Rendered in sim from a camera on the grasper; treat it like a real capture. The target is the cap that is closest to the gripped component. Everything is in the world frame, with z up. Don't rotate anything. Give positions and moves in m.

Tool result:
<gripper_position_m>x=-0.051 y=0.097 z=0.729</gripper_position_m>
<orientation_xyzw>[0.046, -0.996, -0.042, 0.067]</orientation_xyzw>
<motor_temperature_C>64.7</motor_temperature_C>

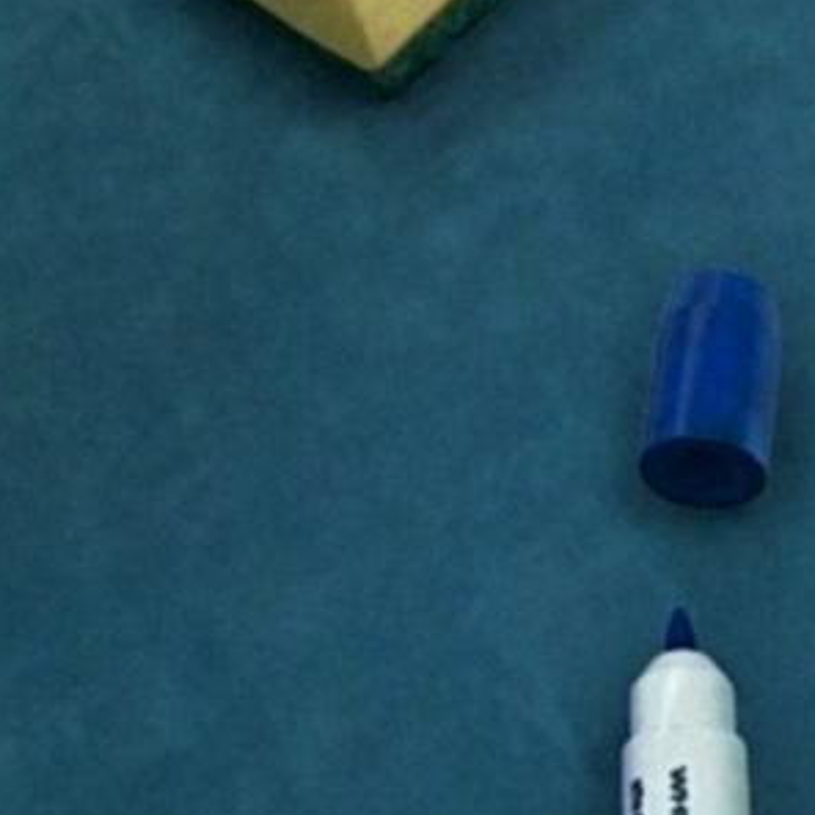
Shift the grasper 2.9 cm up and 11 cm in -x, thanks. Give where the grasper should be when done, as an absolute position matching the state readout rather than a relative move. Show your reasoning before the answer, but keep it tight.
Now at x=-0.051 y=0.097 z=0.729
Move by x=-0.110 y=0.000 z=0.029
x: -0.051 - 0.110 = -0.161
y: 0.097 + 0.000 = 0.097
z: 0.729 + 0.029 = 0.758
Answer: x=-0.161 y=0.097 z=0.758
